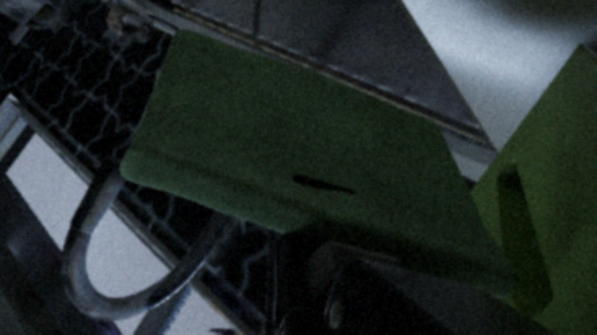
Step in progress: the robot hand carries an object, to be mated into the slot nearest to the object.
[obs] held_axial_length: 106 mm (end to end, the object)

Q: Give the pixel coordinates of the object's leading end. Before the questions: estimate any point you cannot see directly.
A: [465, 198]

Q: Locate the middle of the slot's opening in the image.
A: [514, 227]

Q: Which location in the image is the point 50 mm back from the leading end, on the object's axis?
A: [329, 152]

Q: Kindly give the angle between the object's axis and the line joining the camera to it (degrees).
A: 55.5°

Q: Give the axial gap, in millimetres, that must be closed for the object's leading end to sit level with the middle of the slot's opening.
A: 18.6 mm

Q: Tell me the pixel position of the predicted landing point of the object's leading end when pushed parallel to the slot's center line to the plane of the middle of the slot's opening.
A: [515, 227]

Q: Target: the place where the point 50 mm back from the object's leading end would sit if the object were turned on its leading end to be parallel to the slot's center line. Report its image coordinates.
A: [334, 121]

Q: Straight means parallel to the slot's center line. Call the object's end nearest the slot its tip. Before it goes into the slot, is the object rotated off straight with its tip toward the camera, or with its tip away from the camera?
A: It's rotated with its tip away from the camera.

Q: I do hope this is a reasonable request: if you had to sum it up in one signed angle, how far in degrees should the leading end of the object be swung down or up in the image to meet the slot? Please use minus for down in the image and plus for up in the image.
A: -10.3°
